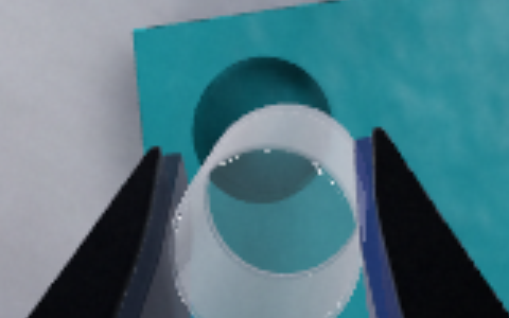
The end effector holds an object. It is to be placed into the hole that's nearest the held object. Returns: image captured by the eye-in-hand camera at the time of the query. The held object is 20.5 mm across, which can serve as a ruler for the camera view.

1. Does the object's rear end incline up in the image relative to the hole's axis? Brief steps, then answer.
Leading end at [285, 190]
20 mm back along its center line: [270, 233]
If it were straight, that would be at [274, 223]
The difference has a component of 9.7 px down in the image
At about 10.36 px/mm, that's 9.7 / 10.36 = 0.9 mm
Its rear end leans asin(0.9 / 20) = 3° that way, so its leading end points up in the image
Answer: No
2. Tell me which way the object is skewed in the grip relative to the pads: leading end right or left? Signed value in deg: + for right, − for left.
0
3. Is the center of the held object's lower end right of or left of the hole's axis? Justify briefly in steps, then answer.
Leading end at [285, 190], hole at [262, 128]
Gap along the axis ≈ 30.8 mm
Pushed straight in, it lands at [298, 155]
Its miss has a component of 35.9 px right
Scale that way ≈ 6.45 px/mm
Offset = 35.9 / 6.45 = 5.6 mm
Answer: Right
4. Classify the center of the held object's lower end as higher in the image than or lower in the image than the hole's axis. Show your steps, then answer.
Leading end at [285, 190], hole at [262, 128]
Gap along the axis ≈ 30.8 mm
Pushed straight in, it lands at [298, 155]
Its miss has a component of 26.4 px down in the image
Scale that way ≈ 6.79 px/mm
Offset = 26.4 / 6.79 = 3.9 mm
Answer: Lower
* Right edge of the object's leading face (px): [369, 190]
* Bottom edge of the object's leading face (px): [284, 279]
